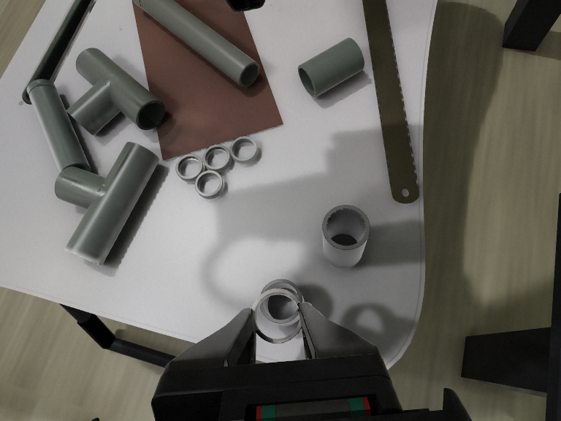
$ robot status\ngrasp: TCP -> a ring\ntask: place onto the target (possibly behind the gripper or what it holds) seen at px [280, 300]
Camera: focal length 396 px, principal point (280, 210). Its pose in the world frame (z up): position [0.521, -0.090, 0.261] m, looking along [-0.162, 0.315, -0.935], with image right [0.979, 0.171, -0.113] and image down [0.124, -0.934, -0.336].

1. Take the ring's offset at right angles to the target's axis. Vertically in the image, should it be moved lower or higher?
Higher

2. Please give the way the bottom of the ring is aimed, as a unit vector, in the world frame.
[-0.07, -0.02, -1.00]

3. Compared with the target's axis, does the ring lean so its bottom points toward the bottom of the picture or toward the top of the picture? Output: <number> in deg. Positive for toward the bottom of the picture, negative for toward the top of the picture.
0

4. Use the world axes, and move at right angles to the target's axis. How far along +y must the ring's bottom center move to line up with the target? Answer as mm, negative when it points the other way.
+11.2

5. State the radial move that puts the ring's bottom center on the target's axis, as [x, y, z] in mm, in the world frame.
[-4.3, 11.2, 0.0]

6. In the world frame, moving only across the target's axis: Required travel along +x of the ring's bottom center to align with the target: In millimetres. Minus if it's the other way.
-4.3

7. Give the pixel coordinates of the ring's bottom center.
(278, 316)

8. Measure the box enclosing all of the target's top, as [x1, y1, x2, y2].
[259, 278, 302, 323]

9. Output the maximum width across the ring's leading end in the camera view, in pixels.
53 px

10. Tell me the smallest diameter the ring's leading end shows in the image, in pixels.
51 px

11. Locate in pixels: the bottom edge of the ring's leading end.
(277, 343)

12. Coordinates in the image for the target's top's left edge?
(258, 301)

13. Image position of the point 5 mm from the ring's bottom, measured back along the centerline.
(277, 315)

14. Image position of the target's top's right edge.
(302, 300)

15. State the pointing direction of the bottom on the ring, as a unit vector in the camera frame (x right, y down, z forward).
[0.04, 0.34, 0.94]

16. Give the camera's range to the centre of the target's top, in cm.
24.1 cm

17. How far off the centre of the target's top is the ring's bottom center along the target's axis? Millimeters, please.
Unclear when looking along the axis: about 13 to 39 mm. A look from the side would help.

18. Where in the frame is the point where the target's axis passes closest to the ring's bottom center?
(273, 293)

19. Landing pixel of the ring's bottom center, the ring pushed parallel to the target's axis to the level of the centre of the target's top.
(284, 321)

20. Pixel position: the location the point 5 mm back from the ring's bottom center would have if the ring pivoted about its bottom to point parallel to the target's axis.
(276, 315)
